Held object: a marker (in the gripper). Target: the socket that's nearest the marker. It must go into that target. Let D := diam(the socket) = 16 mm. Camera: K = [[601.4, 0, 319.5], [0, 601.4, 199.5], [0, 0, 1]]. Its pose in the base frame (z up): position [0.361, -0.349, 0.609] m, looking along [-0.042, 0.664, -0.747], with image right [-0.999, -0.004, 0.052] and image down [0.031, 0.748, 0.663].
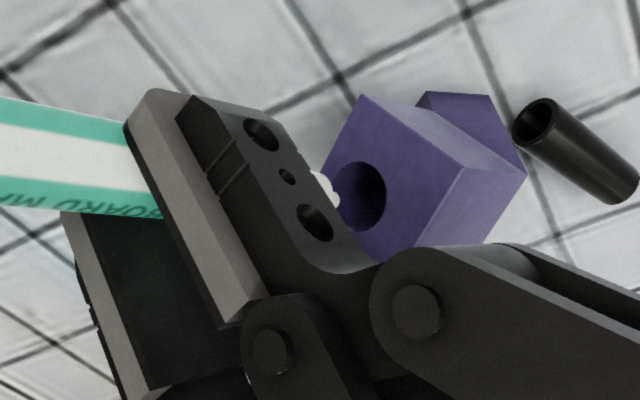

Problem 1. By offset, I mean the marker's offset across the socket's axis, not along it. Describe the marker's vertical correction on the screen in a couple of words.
Move it up
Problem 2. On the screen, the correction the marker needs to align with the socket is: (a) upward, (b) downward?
(a) upward
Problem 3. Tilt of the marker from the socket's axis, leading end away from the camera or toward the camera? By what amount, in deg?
Away, 1.4 degrees
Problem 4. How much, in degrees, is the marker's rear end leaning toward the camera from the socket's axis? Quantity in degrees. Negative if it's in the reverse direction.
1.4
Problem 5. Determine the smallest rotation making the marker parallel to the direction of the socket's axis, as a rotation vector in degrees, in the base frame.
[-3, -1, 3]
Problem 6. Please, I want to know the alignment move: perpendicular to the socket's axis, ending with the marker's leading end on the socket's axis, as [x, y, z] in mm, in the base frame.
[-2.8, -2.5, 1.3]
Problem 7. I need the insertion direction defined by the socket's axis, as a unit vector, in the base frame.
[-0.68, 0.51, -0.52]
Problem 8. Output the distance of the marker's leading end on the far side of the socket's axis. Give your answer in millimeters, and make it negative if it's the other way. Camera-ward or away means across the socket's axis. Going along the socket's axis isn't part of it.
4
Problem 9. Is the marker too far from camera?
Yes
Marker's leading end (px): (338, 201)
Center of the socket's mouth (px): (357, 196)
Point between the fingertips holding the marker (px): (167, 186)
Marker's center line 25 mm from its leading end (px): (260, 189)
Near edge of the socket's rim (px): (386, 197)
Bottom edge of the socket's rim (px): (356, 232)
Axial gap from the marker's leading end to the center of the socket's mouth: 2 mm
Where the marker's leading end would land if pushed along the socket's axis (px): (343, 201)
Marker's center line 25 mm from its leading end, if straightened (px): (258, 199)
